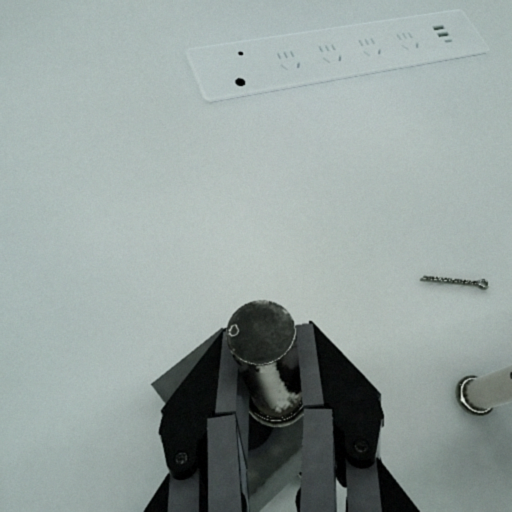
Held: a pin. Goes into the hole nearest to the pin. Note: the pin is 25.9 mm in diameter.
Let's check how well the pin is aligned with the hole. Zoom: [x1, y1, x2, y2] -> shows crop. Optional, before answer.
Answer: [120, 260, 350, 490]
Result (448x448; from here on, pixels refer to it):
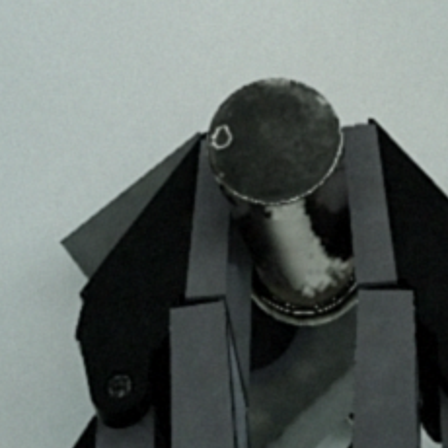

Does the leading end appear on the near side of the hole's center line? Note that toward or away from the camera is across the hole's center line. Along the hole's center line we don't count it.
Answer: yes

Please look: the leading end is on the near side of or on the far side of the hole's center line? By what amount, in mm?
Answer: 6 mm to the near side

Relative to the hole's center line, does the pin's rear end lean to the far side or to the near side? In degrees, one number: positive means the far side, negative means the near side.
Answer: -4.1

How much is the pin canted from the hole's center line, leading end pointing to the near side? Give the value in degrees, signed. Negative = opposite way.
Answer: -4.1
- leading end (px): (306, 260)
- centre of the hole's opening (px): (242, 311)
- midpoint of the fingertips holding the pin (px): (295, 191)
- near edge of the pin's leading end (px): (330, 322)
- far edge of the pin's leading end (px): (284, 202)
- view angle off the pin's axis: 15.7 degrees
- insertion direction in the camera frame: [0.12, 0.57, 0.81]
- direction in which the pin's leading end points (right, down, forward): [0.11, 0.51, 0.85]
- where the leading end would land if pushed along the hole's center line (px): (319, 310)
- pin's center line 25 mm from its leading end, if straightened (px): (294, 212)
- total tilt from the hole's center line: 4.2 degrees
